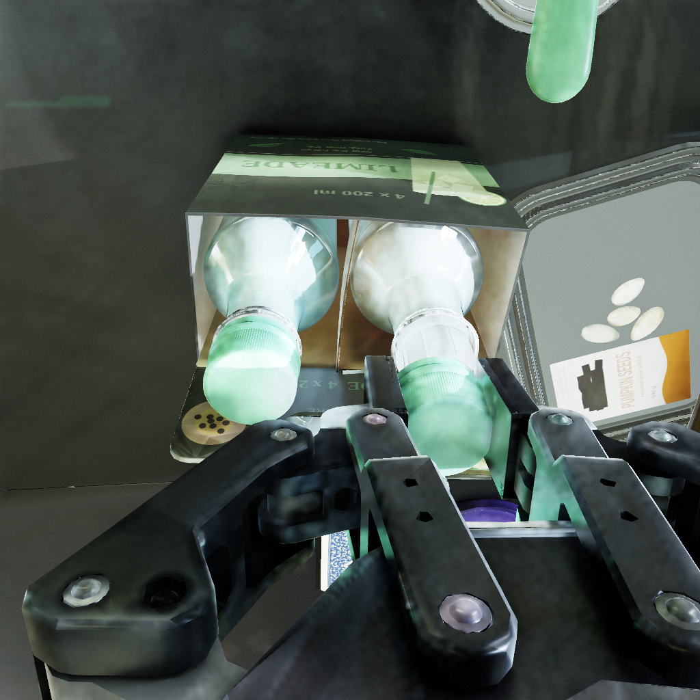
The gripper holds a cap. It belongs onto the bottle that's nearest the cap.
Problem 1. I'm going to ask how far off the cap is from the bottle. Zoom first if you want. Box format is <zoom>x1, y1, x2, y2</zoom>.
<zoom>360, 310, 510, 460</zoom>
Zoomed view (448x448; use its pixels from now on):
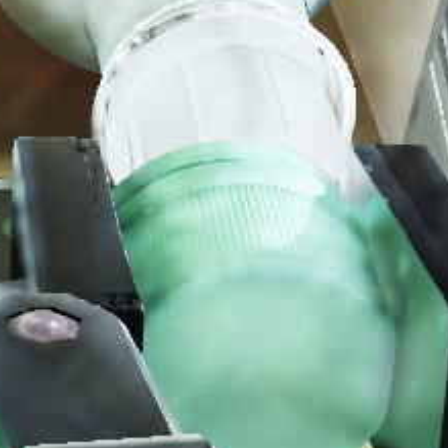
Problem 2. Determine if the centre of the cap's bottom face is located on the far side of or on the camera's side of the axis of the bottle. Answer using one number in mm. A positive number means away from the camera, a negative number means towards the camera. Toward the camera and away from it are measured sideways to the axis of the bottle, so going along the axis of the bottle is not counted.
0.3
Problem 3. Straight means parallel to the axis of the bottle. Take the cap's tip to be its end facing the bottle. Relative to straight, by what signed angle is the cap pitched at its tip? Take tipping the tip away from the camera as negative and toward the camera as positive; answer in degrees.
-2°
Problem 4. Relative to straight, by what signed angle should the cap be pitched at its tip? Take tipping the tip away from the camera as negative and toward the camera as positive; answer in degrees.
+2°
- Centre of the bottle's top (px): (250, 223)
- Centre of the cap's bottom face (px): (218, 255)
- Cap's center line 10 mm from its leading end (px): (235, 321)
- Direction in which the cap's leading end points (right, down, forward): [-0.03, -0.50, 0.86]
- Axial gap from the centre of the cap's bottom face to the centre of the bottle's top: 3.2 mm
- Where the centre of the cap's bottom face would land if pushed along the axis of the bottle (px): (213, 235)
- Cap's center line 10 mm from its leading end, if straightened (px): (234, 325)
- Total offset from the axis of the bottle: 3.5 mm
